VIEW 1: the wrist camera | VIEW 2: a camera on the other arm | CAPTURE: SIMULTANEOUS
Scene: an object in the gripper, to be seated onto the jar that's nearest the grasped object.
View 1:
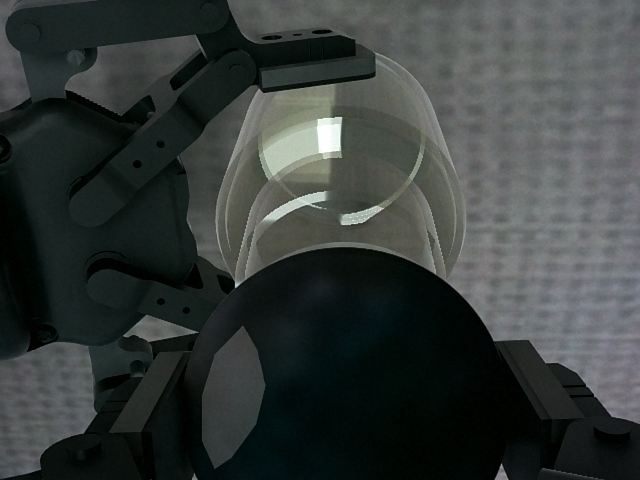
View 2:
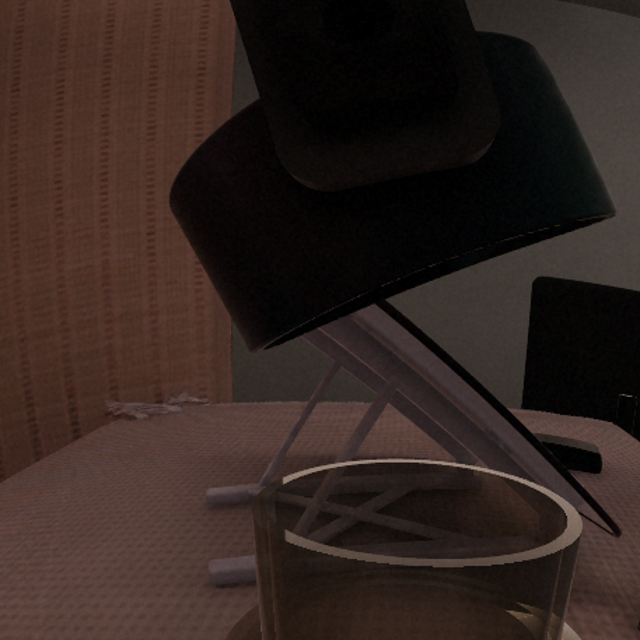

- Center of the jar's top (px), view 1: (340, 287)
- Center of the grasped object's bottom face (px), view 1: (344, 378)
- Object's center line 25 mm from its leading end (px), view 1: (344, 408)
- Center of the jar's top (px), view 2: (417, 499)
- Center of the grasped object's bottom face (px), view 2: (431, 275)
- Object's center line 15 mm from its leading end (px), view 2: (389, 193)
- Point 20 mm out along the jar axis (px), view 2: (423, 383)
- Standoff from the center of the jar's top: 38 mm
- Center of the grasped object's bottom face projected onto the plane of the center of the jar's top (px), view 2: (420, 498)
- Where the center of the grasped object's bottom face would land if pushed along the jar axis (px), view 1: (343, 288)
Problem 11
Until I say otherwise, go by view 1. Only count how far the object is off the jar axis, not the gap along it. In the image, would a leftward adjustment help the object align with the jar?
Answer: Yes
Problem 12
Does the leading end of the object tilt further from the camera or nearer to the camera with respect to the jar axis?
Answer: Further
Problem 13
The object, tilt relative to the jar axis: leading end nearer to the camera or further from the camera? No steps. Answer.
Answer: Further
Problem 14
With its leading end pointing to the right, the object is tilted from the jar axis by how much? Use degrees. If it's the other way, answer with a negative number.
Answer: 0
